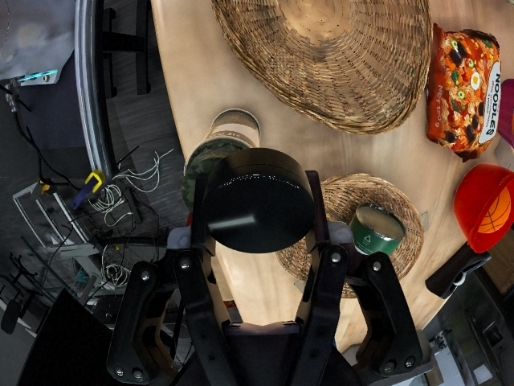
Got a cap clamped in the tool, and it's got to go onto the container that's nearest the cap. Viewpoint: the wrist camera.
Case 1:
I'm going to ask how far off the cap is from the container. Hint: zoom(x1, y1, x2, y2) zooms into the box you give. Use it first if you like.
zoom(80, 30, 370, 320)
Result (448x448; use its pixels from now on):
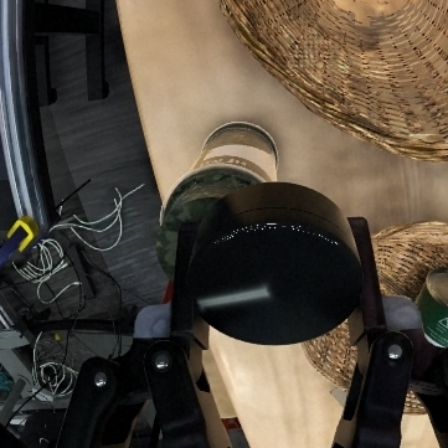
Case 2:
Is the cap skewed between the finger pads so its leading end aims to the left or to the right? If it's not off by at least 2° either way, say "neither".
neither
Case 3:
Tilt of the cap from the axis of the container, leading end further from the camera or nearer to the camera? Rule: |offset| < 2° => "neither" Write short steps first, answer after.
If it were straight, the cap would be seen about 31° from end-on
It's seen about 40° from end-on
Its rear end leans 40 - 31 = 9° further from the camera, so its leading end points nearer to the camera
Answer: Nearer
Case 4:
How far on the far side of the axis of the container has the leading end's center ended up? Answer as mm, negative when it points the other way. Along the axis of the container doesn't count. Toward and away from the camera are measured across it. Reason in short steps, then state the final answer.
Leading end at (274, 250), container at (215, 254)
Gap along the axis ≈ 5.5 mm
Pushed straight on, it lands at (274, 242)
Its miss has a component of 18.3 px nearer to the camera
Scale that way ≈ 2.59 px/mm
Offset = 18.3 / 2.59 = 7.1 mm
Answer: -7.1
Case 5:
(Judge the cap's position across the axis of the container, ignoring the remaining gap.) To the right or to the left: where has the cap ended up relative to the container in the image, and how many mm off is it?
To the right, 19.3 mm
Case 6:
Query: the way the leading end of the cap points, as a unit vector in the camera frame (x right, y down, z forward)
[0.00, -0.64, 0.77]
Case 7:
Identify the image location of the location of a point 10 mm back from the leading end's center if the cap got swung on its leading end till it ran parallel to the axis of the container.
(275, 268)
